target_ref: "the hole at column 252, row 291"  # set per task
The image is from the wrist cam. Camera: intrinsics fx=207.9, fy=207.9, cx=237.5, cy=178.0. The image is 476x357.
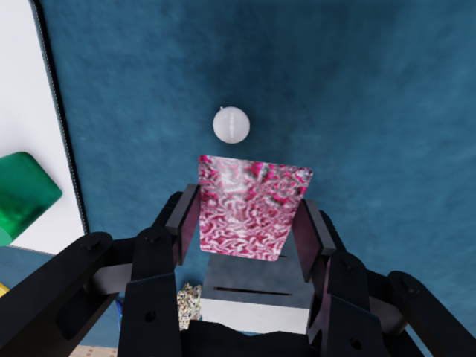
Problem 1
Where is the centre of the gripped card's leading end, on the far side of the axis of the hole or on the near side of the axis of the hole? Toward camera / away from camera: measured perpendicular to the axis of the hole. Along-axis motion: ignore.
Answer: far side
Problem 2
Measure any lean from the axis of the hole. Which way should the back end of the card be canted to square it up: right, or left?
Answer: It should be canted left.
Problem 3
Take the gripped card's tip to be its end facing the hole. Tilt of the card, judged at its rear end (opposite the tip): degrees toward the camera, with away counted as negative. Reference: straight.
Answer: 7.2°
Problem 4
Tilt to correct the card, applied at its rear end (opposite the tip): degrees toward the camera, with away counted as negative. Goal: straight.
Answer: -7.2°
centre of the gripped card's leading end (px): [238, 256]
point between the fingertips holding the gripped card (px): [248, 208]
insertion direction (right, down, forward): [-0.02, 0.85, 0.53]
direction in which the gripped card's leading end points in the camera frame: [-0.10, 0.77, 0.63]
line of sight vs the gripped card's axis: 30.6°
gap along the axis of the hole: 34.1 mm
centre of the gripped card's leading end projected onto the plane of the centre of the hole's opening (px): [237, 282]
